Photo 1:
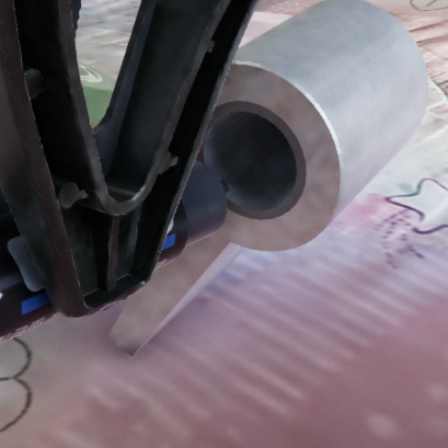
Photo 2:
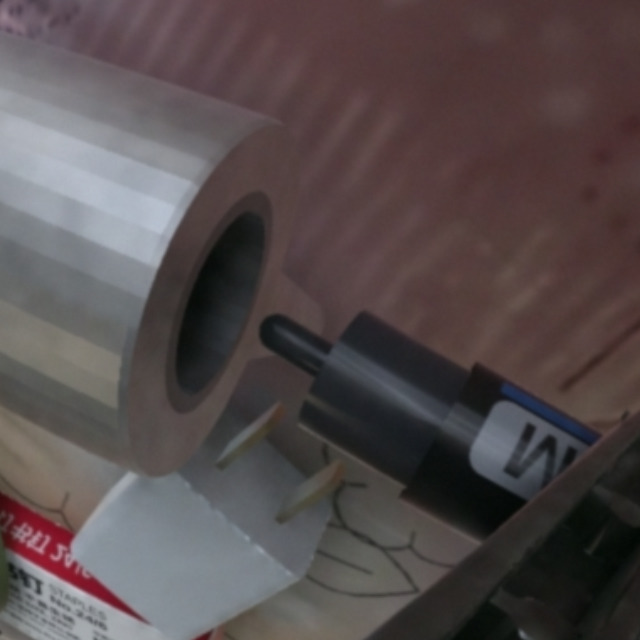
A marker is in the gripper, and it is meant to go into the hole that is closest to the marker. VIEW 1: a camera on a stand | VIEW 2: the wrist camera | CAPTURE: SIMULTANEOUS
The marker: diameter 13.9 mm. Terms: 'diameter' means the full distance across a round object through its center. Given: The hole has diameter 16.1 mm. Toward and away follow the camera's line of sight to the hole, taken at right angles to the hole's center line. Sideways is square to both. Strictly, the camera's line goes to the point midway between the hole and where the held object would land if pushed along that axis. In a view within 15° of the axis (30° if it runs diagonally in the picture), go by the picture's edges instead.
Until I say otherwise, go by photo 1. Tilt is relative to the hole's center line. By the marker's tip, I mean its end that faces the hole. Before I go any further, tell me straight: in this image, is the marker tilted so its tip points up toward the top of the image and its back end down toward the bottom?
No
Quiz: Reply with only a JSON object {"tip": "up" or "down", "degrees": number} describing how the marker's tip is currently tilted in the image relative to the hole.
{"tip": "down", "degrees": 10}
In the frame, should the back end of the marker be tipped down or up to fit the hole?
down
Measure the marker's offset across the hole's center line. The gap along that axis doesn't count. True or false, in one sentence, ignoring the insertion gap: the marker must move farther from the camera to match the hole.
False, it must not move farther from the camera.
